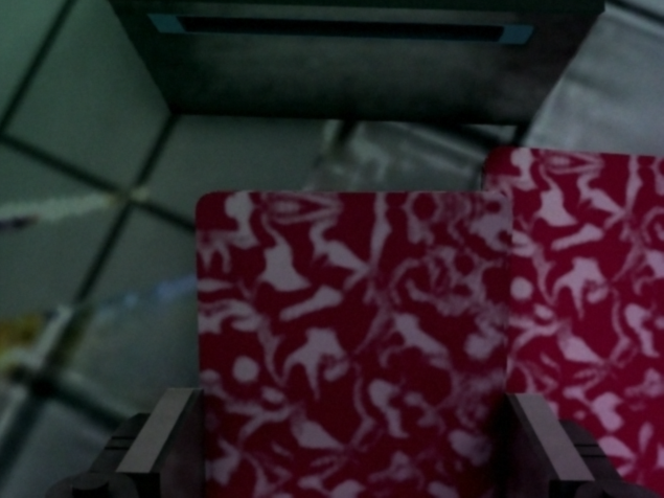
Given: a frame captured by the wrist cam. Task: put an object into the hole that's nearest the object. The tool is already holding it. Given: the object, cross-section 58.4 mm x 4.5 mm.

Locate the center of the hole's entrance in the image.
[340, 29]

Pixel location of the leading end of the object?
[354, 190]

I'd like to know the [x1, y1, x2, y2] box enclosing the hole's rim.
[175, 15, 504, 41]

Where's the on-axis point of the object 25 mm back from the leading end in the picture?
[353, 322]

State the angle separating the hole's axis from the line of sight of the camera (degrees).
63.0

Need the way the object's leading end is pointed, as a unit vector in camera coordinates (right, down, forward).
[0.00, -0.99, -0.15]

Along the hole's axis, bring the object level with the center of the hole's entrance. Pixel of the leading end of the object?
[359, 43]

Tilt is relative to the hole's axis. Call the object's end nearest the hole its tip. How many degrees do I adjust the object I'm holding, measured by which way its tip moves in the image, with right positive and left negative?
1.9°

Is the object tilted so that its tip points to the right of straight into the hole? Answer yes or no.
no

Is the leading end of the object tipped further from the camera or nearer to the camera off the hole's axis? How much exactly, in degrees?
20.0° nearer

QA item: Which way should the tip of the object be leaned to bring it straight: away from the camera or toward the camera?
The tip should be leaned 20.0° away from the camera.

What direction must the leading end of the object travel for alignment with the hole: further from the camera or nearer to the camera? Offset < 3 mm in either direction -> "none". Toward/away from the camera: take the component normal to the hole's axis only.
nearer

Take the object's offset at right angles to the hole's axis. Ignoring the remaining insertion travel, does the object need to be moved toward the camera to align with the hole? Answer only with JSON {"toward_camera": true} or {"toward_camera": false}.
{"toward_camera": true}

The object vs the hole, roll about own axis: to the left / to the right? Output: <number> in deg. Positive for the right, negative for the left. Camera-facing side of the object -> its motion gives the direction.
-0.3

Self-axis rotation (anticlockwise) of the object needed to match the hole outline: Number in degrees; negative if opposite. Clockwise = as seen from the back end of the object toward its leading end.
-0.3
